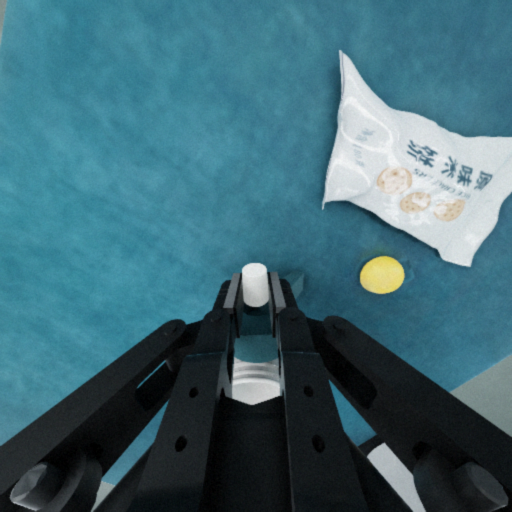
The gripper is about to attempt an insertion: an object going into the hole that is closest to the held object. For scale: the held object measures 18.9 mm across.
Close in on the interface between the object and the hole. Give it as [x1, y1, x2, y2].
[200, 240, 320, 360]
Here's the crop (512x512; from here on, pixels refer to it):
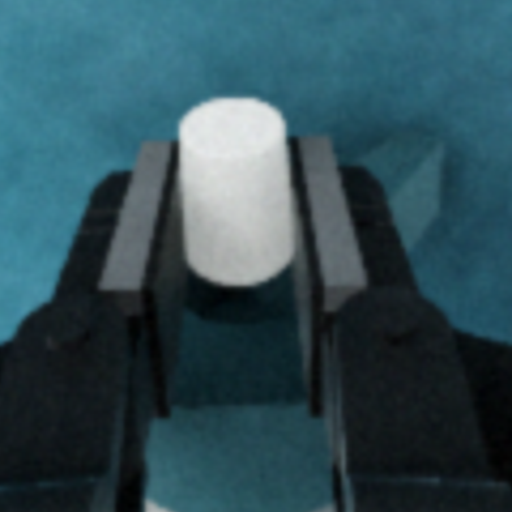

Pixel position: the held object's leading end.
[239, 242]

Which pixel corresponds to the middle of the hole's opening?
[241, 281]

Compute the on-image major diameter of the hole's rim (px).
129 px

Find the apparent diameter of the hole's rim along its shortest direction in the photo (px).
78 px

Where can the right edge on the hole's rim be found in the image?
[306, 277]

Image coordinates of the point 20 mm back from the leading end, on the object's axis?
[233, 148]

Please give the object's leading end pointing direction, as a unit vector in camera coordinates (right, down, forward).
[0.05, 0.86, 0.51]

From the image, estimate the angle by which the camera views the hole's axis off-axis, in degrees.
55°

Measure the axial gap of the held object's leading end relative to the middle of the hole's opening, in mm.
15.1 mm

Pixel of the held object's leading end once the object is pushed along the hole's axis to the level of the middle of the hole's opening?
[244, 317]

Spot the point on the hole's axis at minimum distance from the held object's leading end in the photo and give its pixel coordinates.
[237, 211]

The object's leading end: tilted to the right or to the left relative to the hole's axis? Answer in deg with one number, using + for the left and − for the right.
0

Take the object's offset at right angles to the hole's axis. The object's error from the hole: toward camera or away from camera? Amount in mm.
Toward camera, 10.6 mm.

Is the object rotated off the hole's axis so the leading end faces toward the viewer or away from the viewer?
Away

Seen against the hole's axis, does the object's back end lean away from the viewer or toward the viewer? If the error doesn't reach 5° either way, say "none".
Toward
